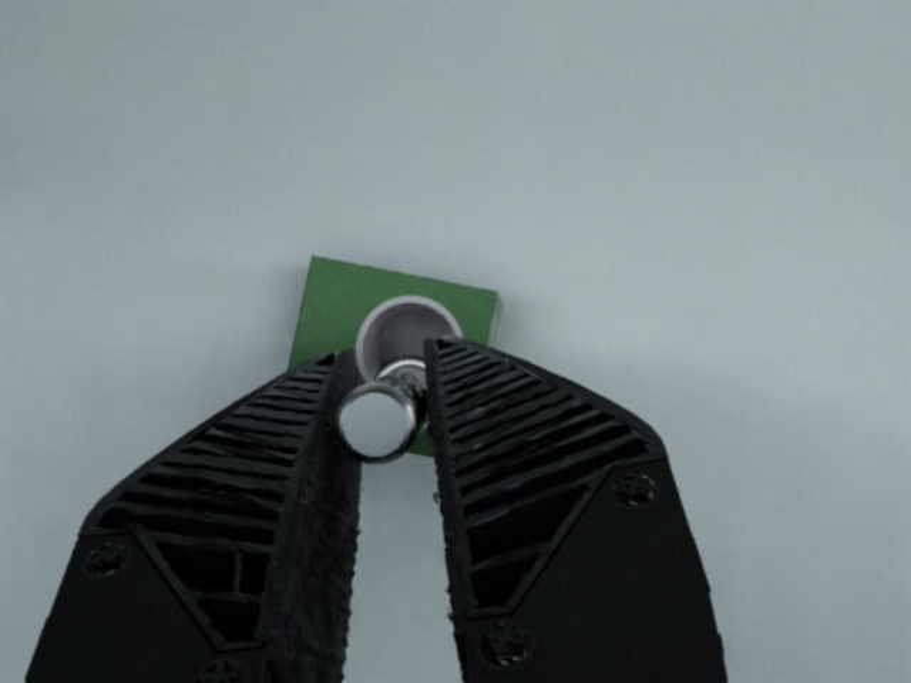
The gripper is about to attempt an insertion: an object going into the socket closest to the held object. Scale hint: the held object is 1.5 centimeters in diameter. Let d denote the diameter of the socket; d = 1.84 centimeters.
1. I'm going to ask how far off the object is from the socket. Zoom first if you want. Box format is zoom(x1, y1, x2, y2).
zoom(230, 170, 550, 490)
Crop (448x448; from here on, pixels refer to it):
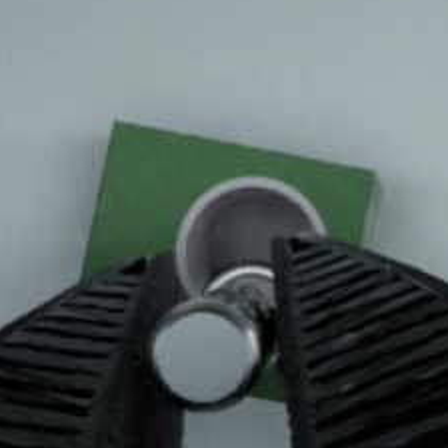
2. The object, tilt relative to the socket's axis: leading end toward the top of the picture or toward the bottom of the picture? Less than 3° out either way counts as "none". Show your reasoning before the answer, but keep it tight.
Leading end at (252, 315)
50 mm back along its center line: (212, 350)
If it were straight, that would be at (182, 312)
The difference has a component of 37.2 px toward the bottom of the picture
At about 10.25 px/mm, that's 37.2 / 10.25 = 3.6 mm
Its rear end leans asin(3.6 / 50) = 4° that way, so its leading end points toward the top of the picture
=> Up
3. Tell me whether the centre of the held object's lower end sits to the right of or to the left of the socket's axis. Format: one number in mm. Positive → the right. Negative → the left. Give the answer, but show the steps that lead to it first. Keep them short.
Leading end at (252, 315), socket at (251, 252)
Gap along the axis ≈ 2.5 mm
Pushed straight in, it lands at (255, 315)
Its miss has a component of 3.7 px to the right
Scale that way ≈ 7.27 px/mm
Offset = 3.7 / 7.27 = 0.5 mm
=> 0.5
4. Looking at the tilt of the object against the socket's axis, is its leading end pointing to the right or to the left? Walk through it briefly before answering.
Leading end at (252, 315)
50 mm back along its center line: (212, 350)
If it were straight, that would be at (182, 312)
The difference has a component of 29.3 px to the right
At about 10.15 px/mm, that's 29.3 / 10.15 = 2.9 mm
Its rear end leans asin(2.9 / 50) = 3° that way, so its leading end points to the left
=> Left
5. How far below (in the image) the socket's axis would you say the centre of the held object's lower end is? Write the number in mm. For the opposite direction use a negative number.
8.6
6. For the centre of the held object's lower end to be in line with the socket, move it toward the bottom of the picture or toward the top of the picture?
Up
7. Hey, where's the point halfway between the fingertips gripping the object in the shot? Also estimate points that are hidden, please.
(228, 273)
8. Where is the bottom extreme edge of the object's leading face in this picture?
(253, 371)
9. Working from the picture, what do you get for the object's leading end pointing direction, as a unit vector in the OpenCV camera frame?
[0.03, -0.01, 1.00]
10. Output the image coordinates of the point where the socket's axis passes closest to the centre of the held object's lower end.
(249, 252)
